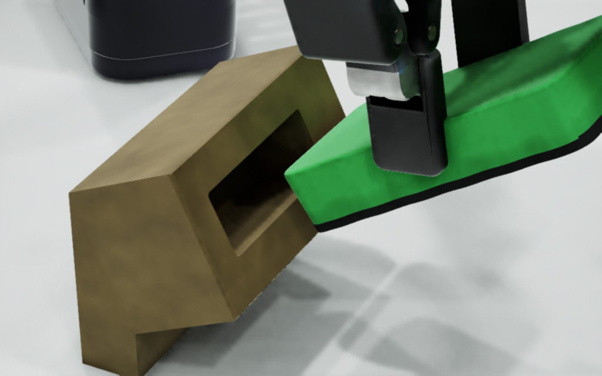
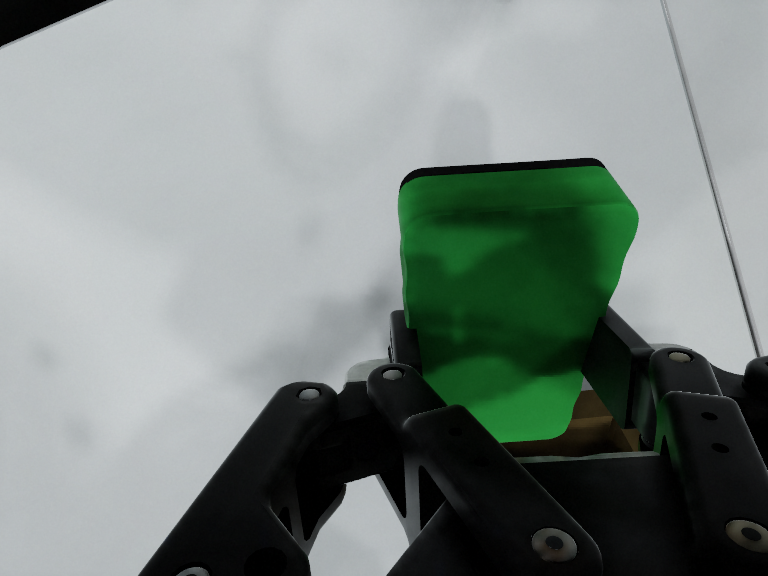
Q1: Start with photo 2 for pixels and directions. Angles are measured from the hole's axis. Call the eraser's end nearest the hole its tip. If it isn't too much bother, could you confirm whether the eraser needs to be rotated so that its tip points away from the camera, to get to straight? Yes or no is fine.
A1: No

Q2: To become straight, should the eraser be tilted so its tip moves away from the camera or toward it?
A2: It should be tilted so its tip moves toward the camera.

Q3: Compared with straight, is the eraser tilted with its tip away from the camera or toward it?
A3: It's tilted with its tip away from the camera.

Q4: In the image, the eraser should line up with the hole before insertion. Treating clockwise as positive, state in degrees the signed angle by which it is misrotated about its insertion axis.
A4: +2°

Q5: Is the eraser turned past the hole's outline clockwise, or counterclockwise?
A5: clockwise

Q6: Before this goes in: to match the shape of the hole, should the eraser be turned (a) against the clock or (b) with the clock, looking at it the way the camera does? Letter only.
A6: a

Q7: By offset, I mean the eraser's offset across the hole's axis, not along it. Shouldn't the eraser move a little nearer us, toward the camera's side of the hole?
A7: Yes

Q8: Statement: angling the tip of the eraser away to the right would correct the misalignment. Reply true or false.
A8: true

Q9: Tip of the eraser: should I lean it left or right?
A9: Right.

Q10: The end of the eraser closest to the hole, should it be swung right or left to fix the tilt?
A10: It should be swung right.

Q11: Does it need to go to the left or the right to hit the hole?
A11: right
